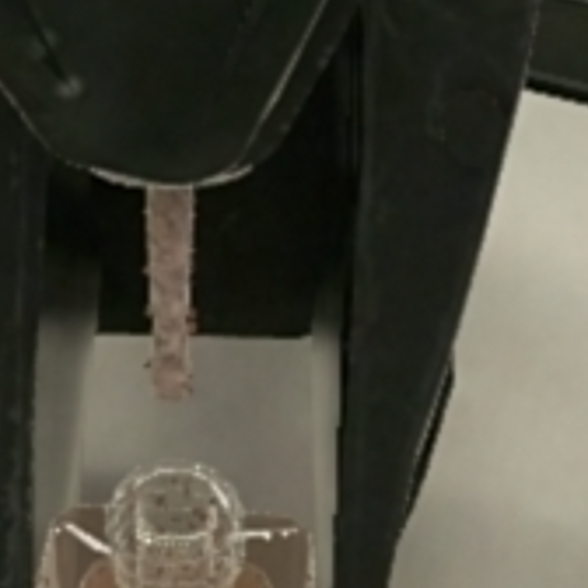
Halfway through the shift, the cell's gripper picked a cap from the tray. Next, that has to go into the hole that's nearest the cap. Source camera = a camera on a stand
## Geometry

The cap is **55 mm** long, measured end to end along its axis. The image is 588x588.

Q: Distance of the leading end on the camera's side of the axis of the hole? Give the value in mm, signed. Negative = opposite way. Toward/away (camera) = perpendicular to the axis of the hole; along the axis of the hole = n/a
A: -11.9
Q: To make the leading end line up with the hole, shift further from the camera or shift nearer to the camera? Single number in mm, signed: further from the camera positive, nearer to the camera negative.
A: -11.9
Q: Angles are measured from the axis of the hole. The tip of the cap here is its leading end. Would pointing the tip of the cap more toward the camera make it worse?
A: Yes
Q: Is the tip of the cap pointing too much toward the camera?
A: Yes
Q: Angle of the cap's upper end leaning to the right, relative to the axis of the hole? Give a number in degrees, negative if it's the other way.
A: 1
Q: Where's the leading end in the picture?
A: (173, 396)
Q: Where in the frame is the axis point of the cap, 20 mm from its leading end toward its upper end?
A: (174, 201)
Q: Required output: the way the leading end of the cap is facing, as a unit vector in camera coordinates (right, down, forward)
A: [-0.06, 0.72, 0.69]
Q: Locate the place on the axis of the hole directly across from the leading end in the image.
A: (175, 493)
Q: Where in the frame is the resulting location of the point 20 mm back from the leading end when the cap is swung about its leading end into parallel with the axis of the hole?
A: (171, 209)
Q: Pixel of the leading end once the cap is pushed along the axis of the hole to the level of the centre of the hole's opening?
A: (173, 404)
